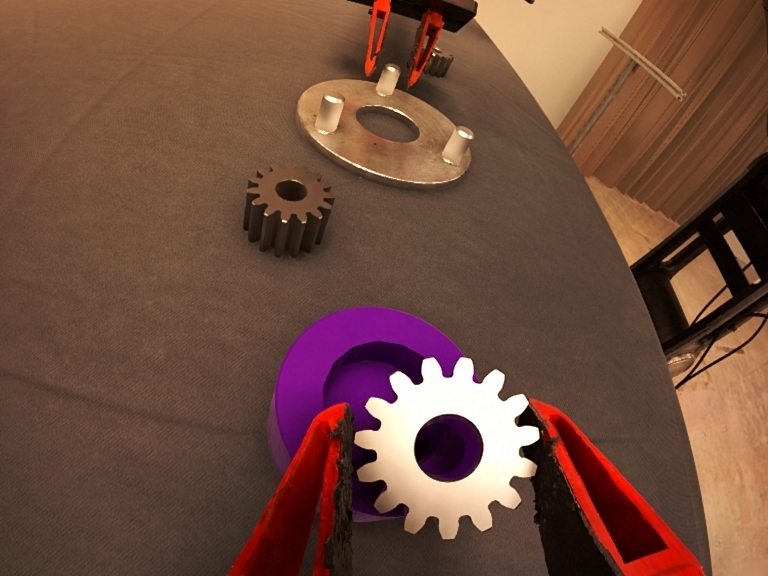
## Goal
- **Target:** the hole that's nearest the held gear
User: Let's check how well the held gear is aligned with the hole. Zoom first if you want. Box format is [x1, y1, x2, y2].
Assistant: [220, 146, 650, 576]
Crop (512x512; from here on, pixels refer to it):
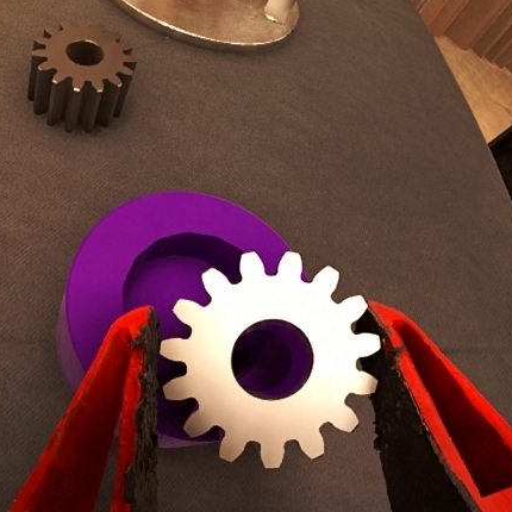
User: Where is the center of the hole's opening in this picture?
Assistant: (203, 305)
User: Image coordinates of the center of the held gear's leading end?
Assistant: (260, 360)
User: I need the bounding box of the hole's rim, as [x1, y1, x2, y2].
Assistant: [122, 232, 275, 384]
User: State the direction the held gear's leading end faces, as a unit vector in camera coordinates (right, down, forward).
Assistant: [0.05, 0.40, 0.91]
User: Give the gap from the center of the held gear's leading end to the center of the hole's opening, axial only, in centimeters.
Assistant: 1.05
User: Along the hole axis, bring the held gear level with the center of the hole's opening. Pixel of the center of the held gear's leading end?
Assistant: (242, 369)
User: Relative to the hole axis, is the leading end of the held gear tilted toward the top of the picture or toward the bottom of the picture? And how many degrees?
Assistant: 13° up
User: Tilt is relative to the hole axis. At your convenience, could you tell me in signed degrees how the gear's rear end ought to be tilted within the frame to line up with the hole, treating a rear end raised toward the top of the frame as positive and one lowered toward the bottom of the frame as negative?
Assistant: +13°
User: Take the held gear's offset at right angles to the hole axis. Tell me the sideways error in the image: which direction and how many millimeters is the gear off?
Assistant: Right, 10.4 mm
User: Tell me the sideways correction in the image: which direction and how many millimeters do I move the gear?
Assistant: Left, 10.4 mm
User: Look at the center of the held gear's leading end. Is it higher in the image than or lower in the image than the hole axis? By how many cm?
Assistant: 1.69 cm lower
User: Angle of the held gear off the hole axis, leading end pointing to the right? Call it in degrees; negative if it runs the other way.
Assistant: 21
